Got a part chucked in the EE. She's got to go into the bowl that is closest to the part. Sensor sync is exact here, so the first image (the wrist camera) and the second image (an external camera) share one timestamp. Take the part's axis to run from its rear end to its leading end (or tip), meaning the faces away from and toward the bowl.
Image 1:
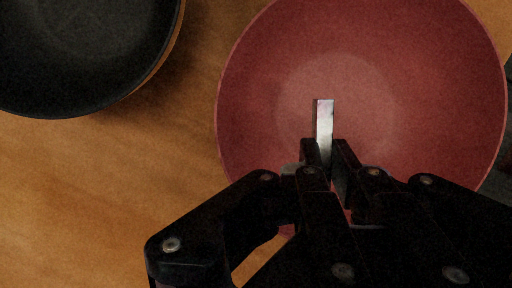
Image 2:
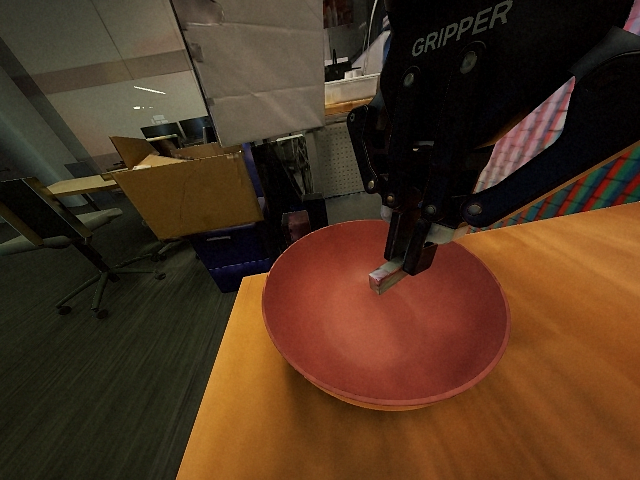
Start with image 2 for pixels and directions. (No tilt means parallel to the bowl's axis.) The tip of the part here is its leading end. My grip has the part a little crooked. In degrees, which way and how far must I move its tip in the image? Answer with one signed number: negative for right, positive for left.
4°
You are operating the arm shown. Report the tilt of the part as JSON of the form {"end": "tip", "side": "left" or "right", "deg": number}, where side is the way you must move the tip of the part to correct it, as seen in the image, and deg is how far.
{"end": "tip", "side": "left", "deg": 4}
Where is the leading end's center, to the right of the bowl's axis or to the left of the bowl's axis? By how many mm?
right, 26.5 mm
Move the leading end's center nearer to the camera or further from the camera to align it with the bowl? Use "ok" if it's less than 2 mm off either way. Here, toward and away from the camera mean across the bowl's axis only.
further
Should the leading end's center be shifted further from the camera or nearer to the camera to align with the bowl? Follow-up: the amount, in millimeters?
further, 4.7 mm
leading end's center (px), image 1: (318,149)
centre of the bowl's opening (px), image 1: (357,123)
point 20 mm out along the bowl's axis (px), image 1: (368,128)
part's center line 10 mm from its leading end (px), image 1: (322,151)
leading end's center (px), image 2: (403,270)
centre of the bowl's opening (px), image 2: (366,269)
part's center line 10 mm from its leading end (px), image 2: (404,260)
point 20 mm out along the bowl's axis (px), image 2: (366,249)
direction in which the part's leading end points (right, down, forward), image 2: [0.22, 0.82, 0.53]
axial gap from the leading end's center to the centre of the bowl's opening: 6.9 mm
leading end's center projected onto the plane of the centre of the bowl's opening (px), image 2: (402,277)
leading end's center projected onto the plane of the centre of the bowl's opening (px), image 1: (317,146)
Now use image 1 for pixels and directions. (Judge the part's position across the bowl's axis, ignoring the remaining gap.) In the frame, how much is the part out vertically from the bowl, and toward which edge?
13.9 mm, toward the bottom edge
